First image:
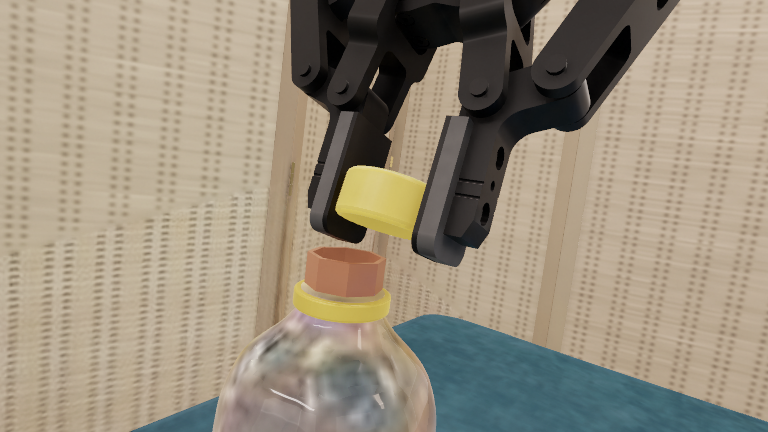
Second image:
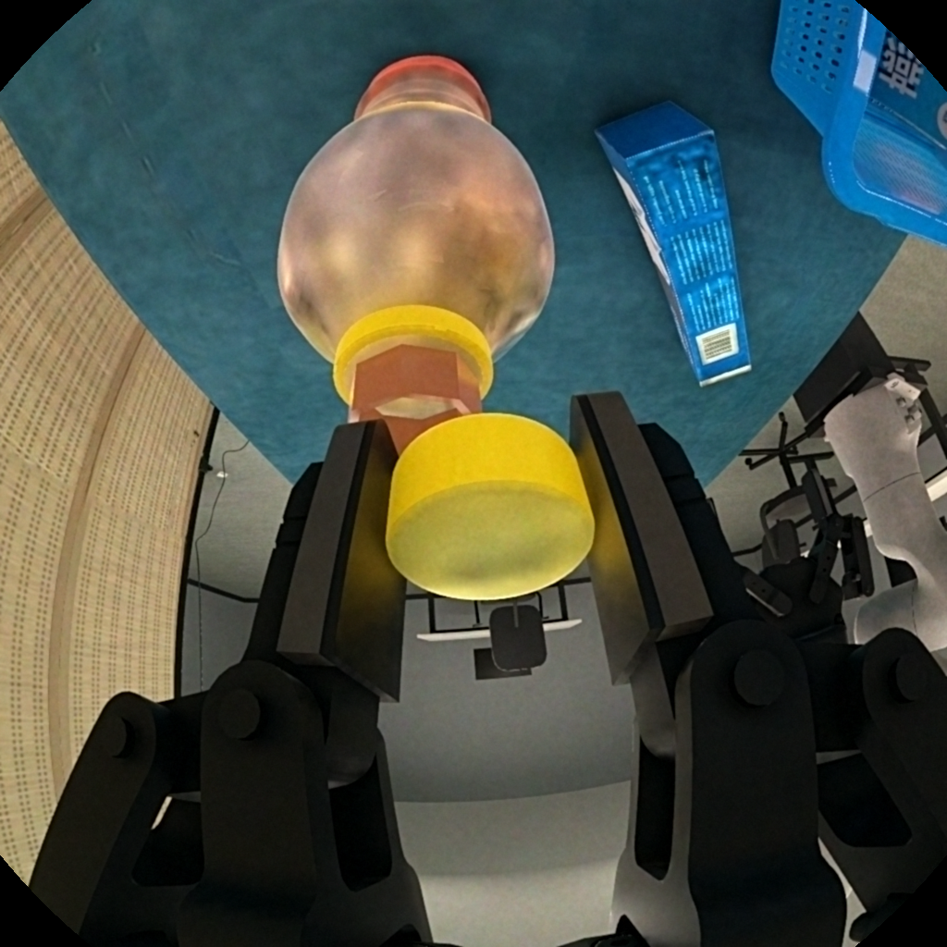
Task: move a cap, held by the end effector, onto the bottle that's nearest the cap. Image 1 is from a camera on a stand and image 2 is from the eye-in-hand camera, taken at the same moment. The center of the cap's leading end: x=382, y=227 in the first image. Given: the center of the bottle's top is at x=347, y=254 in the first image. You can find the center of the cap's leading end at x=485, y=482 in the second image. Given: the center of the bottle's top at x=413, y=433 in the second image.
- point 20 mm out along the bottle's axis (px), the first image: x=354, y=190
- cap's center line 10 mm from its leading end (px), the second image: x=490, y=533
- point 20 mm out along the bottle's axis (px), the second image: x=415, y=546
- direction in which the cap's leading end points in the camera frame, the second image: [-0.05, -0.72, 0.69]
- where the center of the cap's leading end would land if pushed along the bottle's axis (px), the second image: x=480, y=425
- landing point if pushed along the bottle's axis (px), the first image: x=377, y=263

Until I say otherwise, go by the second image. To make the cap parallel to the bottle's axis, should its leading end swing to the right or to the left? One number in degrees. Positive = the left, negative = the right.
2

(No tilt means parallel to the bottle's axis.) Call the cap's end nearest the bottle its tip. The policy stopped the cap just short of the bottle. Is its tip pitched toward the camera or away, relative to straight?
Its tip is pitched away from the camera.

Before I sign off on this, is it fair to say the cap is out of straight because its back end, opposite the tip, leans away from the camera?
No

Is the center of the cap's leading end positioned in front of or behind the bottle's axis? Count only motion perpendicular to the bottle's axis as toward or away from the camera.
in front

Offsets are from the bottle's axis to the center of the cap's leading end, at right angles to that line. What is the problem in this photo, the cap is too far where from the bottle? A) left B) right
B
